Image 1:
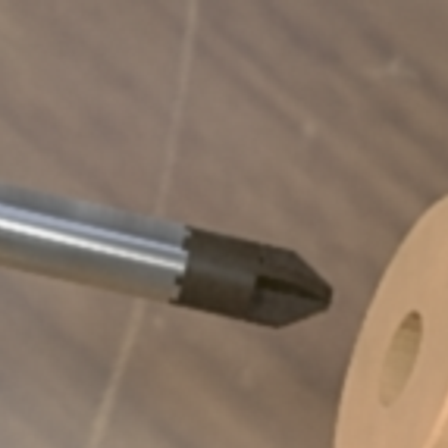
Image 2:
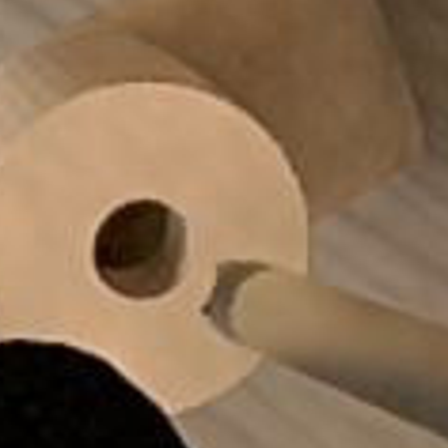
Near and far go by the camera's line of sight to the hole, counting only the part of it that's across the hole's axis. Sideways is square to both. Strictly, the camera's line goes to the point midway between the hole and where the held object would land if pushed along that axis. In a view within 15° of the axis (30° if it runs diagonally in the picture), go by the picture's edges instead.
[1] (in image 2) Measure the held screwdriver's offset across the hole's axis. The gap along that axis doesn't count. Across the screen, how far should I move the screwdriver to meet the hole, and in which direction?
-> 5.7 mm to the left
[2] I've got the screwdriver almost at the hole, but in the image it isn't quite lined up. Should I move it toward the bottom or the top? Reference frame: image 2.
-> top
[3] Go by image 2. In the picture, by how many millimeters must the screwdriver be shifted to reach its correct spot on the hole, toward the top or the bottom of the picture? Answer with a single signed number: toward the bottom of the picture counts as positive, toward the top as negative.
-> -2.7 mm
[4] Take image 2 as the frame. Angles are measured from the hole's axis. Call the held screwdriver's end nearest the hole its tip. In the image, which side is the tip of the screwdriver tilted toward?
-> Left
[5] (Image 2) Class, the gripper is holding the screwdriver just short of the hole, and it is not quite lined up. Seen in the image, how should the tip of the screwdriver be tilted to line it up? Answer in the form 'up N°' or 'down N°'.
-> up 4°
